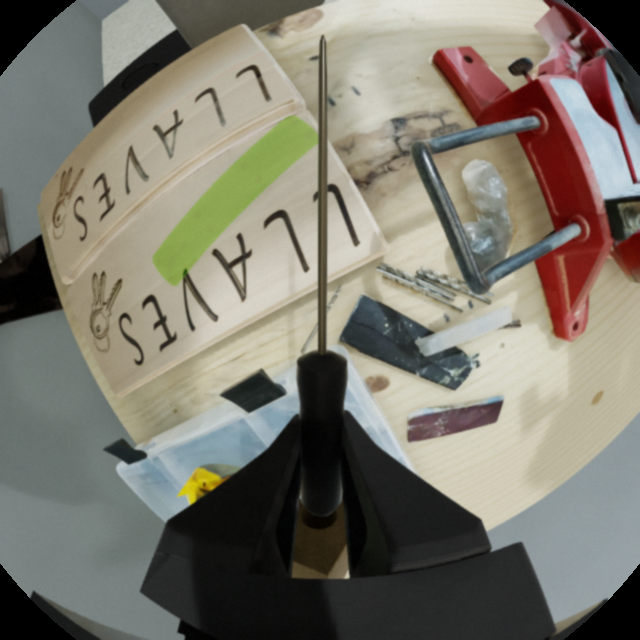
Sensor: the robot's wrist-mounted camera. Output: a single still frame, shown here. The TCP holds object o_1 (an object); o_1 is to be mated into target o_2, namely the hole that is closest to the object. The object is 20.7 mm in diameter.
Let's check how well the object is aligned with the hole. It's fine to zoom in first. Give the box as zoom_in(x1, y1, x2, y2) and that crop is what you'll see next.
zoom_in(190, 390, 420, 620)
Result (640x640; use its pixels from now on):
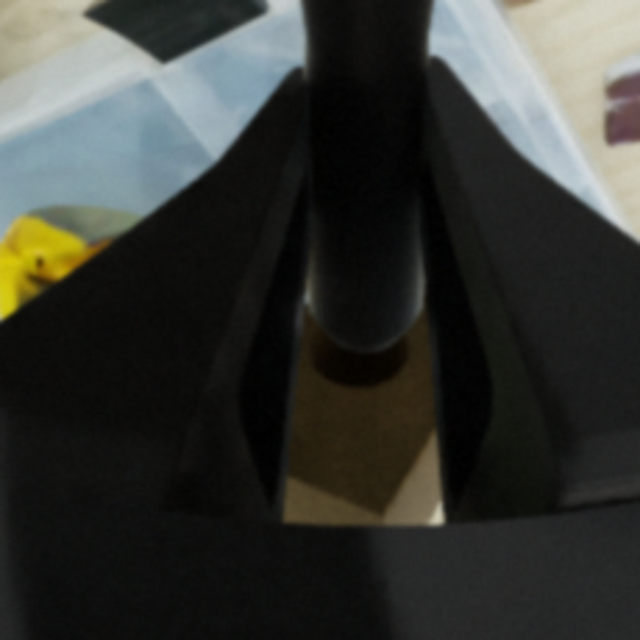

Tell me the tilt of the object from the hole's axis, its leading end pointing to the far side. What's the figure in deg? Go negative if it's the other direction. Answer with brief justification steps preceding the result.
Leading end at [365, 323]
50 mm back along its center line: [365, 139]
If it were straight, that would be at [358, 122]
The difference has a component of 16.2 px to the near side
At about 3.79 px/mm, that's 16.2 / 3.79 = 4.3 mm
Its back end leans asin(4.3 / 50) = 5° that way, so its leading end points to the far side
Answer: 5

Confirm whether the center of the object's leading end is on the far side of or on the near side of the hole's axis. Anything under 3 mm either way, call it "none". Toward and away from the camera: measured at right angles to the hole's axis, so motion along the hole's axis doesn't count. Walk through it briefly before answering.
Leading end at [365, 323], hole at [358, 348]
Gap along the axis ≈ 22.8 mm
Pushed straight in, it lands at [367, 387]
Its miss has a component of 38.9 px to the near side
Scale that way ≈ 3.5 px/mm
Offset = 38.9 / 3.5 = 11.1 mm
Answer: near side

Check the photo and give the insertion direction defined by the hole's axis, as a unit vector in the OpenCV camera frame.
[0.02, 0.98, 0.21]

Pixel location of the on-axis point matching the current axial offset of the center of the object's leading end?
[356, 283]
